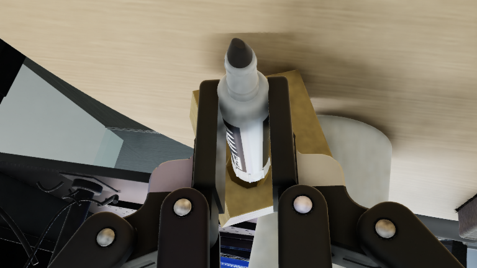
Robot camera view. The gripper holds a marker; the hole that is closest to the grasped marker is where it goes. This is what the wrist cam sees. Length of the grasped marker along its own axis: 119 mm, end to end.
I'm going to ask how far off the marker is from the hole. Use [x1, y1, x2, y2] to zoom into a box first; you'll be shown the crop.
[220, 100, 350, 230]
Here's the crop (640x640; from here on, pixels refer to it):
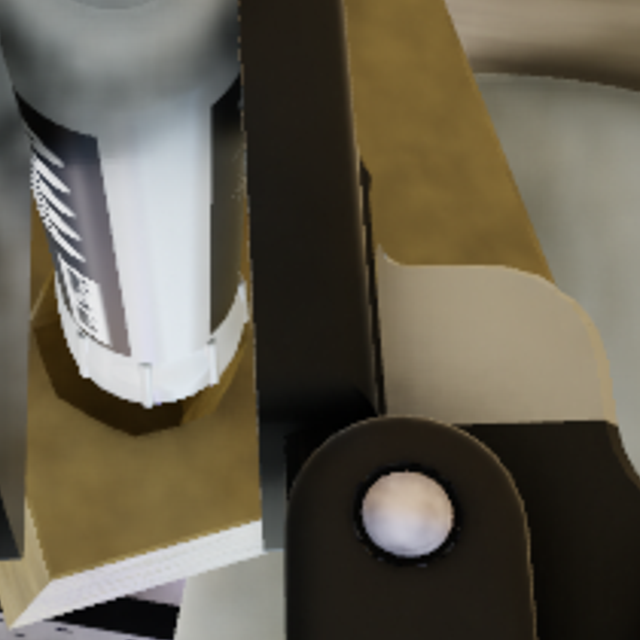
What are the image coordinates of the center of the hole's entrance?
[139, 328]
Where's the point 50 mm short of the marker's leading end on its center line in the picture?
[139, 164]
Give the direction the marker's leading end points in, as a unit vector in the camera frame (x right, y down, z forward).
[0.05, 0.32, 0.95]
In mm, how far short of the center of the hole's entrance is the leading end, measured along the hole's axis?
6.6 mm
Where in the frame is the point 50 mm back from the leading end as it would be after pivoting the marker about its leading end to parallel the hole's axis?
[268, 143]
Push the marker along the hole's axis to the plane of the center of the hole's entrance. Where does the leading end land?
[142, 332]
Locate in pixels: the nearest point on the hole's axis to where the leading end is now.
[151, 311]
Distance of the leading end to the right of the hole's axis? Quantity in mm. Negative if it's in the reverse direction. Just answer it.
0.2
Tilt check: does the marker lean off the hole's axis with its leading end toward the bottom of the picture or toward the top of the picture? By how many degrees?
Up, 2 degrees
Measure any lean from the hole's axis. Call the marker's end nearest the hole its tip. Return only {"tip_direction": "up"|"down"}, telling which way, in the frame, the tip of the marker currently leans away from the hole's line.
{"tip_direction": "up"}
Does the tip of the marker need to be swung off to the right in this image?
No.
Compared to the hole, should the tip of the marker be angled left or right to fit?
Left.
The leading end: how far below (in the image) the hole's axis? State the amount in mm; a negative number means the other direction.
0.5
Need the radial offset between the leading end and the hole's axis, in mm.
0.5 mm
